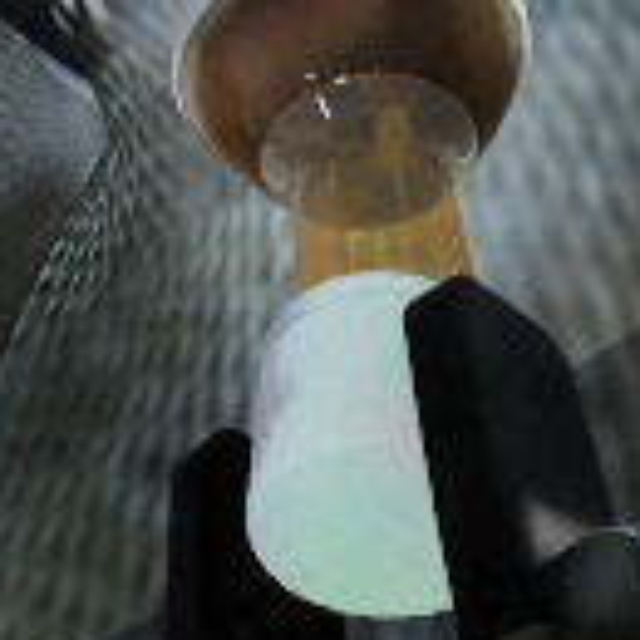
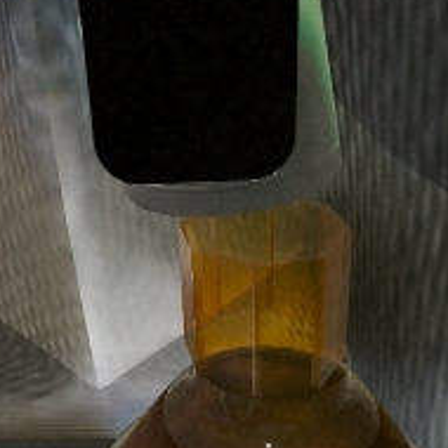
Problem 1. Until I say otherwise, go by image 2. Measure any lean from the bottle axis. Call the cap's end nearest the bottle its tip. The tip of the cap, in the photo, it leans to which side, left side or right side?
right
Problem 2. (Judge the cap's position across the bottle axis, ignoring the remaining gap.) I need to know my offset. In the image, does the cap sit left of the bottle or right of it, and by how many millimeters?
Left of it, 4.5 mm
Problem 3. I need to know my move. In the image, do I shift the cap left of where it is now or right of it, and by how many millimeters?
Right of it, 4.5 mm
